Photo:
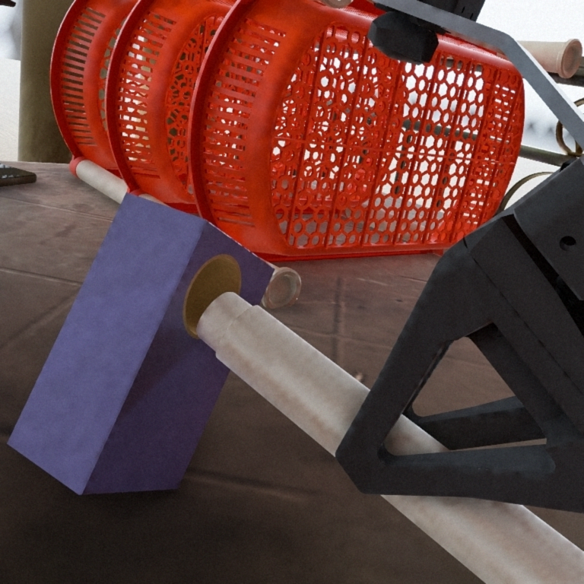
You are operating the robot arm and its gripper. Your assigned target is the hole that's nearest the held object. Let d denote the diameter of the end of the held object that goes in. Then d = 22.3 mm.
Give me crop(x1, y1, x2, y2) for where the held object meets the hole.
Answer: crop(90, 200, 400, 510)
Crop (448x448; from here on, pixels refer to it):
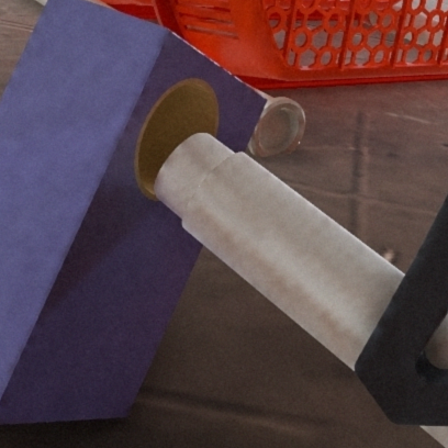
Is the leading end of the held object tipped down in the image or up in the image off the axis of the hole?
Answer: Up
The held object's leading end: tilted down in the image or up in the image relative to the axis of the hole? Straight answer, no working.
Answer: Up
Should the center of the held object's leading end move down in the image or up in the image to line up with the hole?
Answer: Up
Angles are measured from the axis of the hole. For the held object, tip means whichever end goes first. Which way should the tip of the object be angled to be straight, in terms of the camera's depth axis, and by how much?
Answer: Away from the camera, 12°
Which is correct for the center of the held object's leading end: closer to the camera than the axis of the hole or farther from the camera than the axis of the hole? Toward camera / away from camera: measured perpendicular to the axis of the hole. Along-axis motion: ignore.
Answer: Closer
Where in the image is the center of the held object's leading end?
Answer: (180, 163)
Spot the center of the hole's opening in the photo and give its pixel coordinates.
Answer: (178, 140)
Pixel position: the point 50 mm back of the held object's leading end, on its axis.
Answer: (350, 298)
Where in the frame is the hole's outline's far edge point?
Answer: (207, 153)
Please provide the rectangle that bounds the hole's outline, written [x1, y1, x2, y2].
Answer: [138, 83, 215, 195]
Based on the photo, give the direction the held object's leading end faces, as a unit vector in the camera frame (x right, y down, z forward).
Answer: [-0.77, -0.58, 0.28]
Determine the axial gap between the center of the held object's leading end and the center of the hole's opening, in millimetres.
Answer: 4.3 mm
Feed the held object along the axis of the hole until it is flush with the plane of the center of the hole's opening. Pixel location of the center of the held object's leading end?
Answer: (166, 157)
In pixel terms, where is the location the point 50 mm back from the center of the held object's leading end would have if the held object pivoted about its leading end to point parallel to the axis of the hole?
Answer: (367, 245)
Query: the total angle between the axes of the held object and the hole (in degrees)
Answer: 18°
